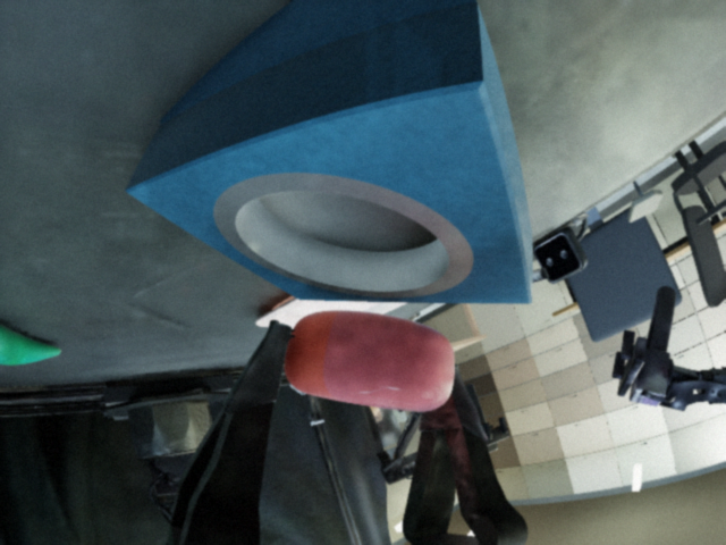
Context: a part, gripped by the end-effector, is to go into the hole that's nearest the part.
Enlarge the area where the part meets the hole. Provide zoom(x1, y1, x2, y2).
zoom(80, 90, 530, 540)
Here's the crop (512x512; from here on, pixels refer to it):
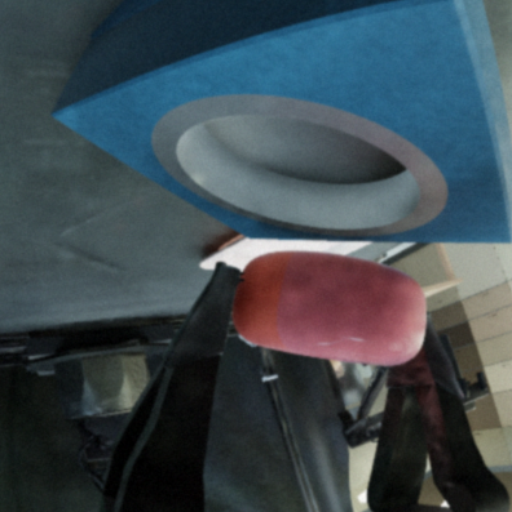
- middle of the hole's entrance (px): (295, 185)
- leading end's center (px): (336, 272)
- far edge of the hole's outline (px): (294, 223)
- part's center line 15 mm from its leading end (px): (328, 319)
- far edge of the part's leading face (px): (329, 287)
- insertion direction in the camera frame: [0.18, -0.92, 0.35]
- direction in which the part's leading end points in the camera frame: [0.16, -0.92, 0.37]
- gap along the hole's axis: 14.2 mm
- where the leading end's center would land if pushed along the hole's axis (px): (343, 230)

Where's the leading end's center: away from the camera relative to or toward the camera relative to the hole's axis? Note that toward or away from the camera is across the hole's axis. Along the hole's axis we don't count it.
away

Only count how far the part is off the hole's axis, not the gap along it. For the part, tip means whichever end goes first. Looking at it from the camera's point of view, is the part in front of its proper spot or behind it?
behind

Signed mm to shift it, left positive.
16.0 mm

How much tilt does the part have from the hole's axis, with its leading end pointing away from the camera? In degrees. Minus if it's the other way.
1
